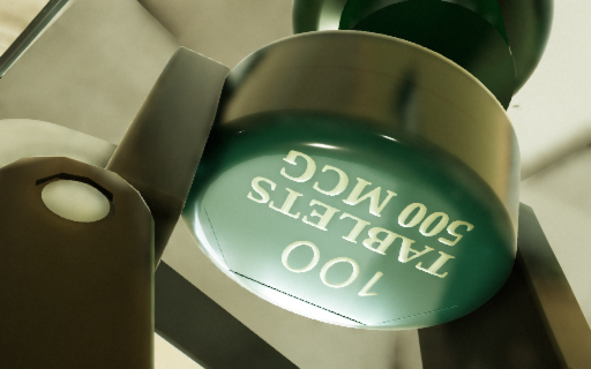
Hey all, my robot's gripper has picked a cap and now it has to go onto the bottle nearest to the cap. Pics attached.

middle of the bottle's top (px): x=419, y=86
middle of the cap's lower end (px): x=361, y=151
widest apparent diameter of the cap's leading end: 311 px
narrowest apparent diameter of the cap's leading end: 209 px
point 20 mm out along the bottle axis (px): x=420, y=154
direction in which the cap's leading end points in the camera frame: [0.25, -0.75, 0.61]
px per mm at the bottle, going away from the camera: 5.3
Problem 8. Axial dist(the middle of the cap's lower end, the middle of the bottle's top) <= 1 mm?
no
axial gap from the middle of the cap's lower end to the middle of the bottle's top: 30.7 mm
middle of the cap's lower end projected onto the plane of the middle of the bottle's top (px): x=372, y=44
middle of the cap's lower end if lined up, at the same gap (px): x=421, y=199
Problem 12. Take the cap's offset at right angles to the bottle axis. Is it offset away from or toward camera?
Toward
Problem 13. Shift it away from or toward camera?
Away
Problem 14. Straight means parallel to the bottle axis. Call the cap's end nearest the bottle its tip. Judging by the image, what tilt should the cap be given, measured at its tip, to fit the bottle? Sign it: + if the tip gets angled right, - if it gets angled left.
-8°
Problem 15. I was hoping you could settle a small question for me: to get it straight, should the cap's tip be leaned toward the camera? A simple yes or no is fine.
No
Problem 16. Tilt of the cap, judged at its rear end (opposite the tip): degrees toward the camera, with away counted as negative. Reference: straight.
-13°
